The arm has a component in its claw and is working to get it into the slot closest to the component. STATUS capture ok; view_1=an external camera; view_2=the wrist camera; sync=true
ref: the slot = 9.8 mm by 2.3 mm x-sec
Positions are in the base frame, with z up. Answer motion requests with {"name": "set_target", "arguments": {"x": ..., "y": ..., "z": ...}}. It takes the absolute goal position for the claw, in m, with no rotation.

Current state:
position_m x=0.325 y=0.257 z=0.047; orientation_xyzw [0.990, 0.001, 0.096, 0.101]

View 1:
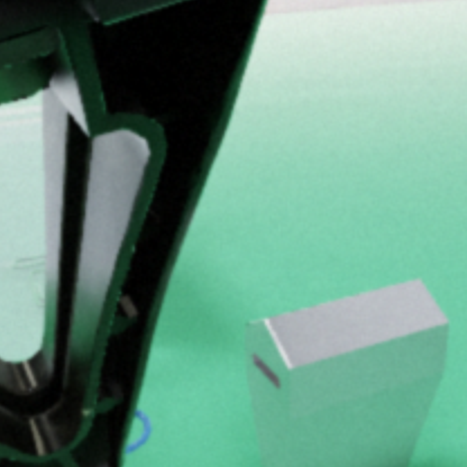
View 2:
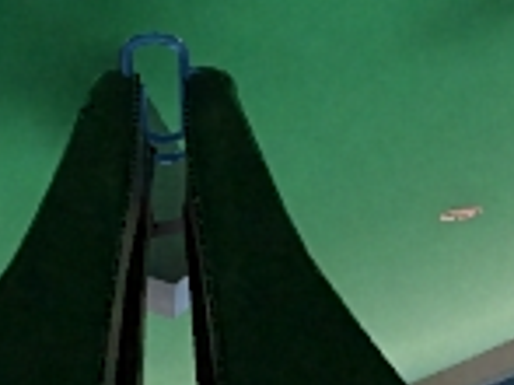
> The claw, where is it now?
x=0.325 y=0.257 z=0.047
